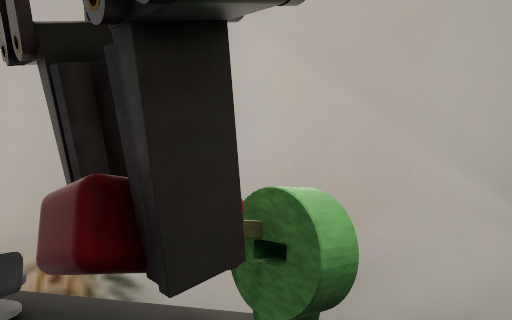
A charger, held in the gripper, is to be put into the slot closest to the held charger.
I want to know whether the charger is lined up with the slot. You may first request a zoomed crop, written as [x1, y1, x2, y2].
[50, 70, 300, 320]
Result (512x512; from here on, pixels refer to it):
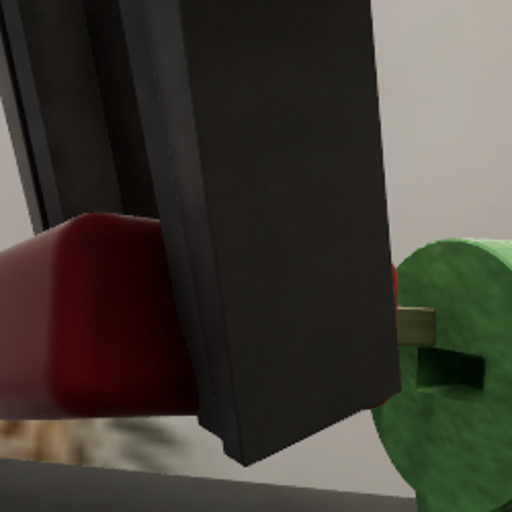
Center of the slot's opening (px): [449, 374]
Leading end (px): [408, 330]
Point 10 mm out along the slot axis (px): [403, 379]
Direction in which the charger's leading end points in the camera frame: [0.73, 0.14, 0.67]
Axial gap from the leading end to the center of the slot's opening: 1.8 mm
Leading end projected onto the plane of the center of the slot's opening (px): [416, 329]

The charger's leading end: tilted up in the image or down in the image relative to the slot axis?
Down

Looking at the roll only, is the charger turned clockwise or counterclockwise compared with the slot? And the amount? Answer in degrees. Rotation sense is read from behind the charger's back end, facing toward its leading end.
10° counterclockwise

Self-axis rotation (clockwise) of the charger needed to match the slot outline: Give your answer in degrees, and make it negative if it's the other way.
10

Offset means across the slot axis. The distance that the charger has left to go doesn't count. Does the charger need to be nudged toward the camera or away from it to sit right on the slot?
Toward it

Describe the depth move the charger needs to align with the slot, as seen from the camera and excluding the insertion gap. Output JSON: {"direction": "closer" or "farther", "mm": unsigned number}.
{"direction": "closer", "mm": 6.9}

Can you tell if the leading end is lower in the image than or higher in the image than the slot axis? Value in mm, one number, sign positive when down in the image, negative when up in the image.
-7.8

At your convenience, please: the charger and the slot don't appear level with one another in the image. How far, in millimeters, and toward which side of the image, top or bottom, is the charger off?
Toward the top, 7.8 mm

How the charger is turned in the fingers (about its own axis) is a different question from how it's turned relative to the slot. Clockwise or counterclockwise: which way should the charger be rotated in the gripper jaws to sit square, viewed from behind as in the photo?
Clockwise

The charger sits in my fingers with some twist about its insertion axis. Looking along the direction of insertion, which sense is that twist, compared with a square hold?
Counterclockwise

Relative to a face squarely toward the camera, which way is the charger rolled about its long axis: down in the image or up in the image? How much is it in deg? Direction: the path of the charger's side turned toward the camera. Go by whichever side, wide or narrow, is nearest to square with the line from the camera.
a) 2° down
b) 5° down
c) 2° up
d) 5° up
d
